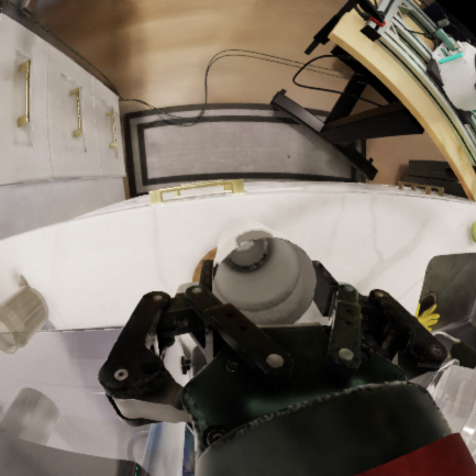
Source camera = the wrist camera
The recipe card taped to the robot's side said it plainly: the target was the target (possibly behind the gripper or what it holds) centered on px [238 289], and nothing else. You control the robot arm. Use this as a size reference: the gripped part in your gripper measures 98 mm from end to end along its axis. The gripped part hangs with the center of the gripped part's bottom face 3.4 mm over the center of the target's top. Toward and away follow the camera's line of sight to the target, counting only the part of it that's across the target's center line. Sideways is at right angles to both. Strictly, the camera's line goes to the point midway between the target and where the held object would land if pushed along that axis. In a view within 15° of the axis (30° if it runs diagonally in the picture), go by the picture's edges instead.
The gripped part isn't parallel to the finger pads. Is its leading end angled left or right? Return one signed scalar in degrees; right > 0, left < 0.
-1
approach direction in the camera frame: [-0.03, -0.39, 0.92]
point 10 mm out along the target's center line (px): (239, 293)
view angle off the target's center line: 26°

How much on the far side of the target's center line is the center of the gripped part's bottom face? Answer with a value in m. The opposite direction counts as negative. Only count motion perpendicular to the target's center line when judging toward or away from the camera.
-0.0427

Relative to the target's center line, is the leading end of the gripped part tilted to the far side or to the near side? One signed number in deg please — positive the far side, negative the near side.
0
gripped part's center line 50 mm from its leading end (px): (253, 263)
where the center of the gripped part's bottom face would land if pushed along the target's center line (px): (245, 245)
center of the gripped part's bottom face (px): (245, 246)
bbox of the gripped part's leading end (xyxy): [221, 223, 269, 269]
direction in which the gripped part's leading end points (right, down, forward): [-0.02, -0.40, 0.91]
